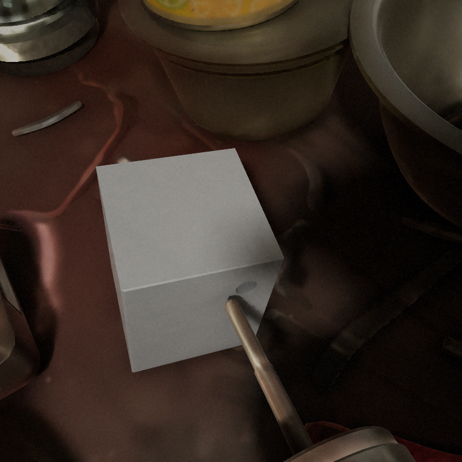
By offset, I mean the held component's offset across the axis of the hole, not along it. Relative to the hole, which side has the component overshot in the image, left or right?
Left
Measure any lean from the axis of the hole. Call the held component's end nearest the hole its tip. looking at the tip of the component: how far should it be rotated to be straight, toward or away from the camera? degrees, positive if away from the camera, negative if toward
-8°
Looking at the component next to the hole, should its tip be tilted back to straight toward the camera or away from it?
Its tip should be tilted back toward the camera.
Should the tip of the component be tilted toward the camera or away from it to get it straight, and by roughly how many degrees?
Toward the camera, 8°
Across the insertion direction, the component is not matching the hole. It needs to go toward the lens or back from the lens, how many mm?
Back from the lens, 2.1 mm.
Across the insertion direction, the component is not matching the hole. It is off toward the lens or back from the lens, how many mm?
Toward the lens, 2.1 mm.
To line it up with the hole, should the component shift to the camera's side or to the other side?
the other side
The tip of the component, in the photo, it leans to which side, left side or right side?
left
